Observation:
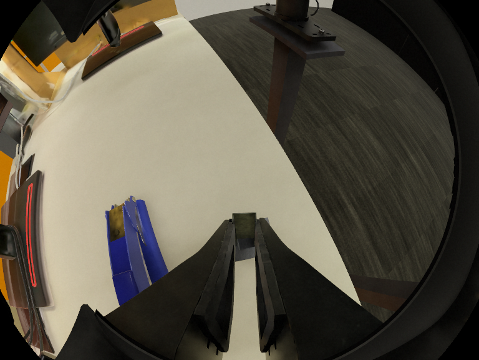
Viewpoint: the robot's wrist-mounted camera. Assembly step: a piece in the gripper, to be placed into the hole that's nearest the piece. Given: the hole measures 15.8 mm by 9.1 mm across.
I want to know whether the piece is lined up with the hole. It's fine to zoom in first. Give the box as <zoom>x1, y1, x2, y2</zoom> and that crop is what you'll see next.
<zoom>180, 200, 280, 300</zoom>
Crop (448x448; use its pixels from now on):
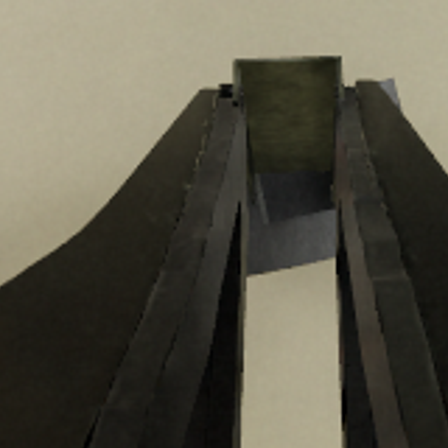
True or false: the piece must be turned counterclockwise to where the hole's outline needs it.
True
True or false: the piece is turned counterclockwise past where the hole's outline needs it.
False
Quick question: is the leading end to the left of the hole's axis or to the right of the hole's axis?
left
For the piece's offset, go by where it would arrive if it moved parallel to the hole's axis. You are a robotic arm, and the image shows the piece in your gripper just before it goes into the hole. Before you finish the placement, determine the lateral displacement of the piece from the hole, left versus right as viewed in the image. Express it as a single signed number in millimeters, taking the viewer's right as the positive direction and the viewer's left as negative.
-2 mm
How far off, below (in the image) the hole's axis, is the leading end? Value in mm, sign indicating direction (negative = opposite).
0
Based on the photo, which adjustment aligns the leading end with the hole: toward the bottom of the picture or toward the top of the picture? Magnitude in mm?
0 mm
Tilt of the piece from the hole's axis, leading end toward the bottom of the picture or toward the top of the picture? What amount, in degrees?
down, 18°
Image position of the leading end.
(293, 186)
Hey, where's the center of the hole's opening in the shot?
(308, 184)
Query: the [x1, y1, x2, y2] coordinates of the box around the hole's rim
[251, 144, 365, 224]
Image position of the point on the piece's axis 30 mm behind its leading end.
(288, 94)
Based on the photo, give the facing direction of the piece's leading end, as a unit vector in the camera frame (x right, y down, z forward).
[0.05, 0.64, 0.77]
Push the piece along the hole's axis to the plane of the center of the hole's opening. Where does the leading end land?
(294, 187)
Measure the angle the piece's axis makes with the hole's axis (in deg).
18°
